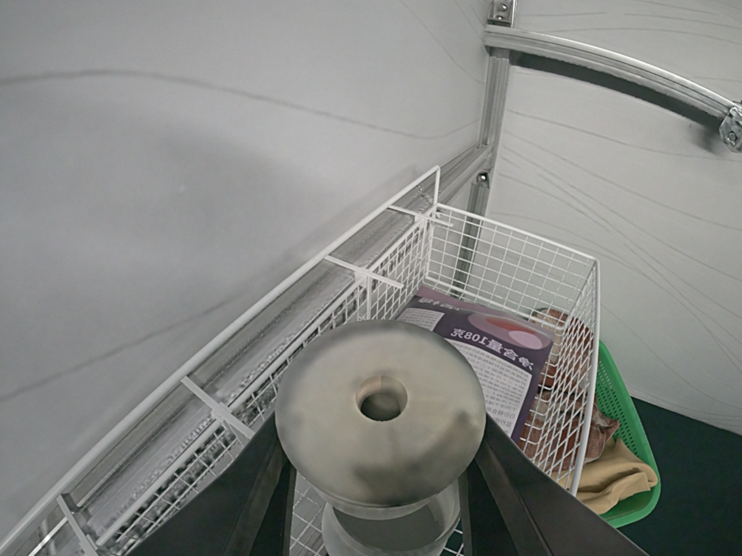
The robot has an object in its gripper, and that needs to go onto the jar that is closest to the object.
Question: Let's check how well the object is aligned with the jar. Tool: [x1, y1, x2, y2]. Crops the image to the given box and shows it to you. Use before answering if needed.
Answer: [210, 266, 500, 556]
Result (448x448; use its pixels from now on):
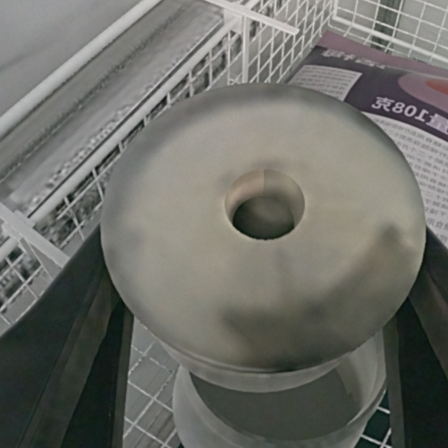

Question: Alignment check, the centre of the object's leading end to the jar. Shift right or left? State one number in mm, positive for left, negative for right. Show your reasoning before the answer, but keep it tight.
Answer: Leading end at (259, 276), jar at (291, 345)
Gap along the axis ≈ 12.7 mm
Pushed straight on, it lands at (257, 297)
Its miss has a component of 41.5 px left
Scale that way ≈ 4.51 px/mm
Offset = 41.5 / 4.51 = 9.2 mm
Answer: -9.2

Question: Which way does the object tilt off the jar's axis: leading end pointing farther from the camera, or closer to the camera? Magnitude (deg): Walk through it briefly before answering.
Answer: If it were straight, the object would be seen about 24° from end-on
It's seen about 18° from end-on
Its upper end leans 24 - 18 = 6° closer to the camera, so its leading end points farther from the camera
Answer: farther, 6°

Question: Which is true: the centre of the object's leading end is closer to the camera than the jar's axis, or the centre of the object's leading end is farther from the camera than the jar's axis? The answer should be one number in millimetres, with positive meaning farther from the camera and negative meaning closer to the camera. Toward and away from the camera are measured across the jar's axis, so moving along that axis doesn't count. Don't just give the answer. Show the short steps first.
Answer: Leading end at (259, 276), jar at (291, 345)
Gap along the axis ≈ 12.7 mm
Pushed straight on, it lands at (257, 297)
Its miss has a component of 42.0 px farther from the camera
Scale that way ≈ 4.06 px/mm
Offset = 42.0 / 4.06 = 10.3 mm
Answer: +10.3
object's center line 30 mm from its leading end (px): (263, 219)
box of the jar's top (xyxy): [185, 255, 394, 445]
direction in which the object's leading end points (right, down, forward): [0.00, 0.71, 0.70]
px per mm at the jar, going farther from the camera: 4.2
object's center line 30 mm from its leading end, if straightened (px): (265, 202)
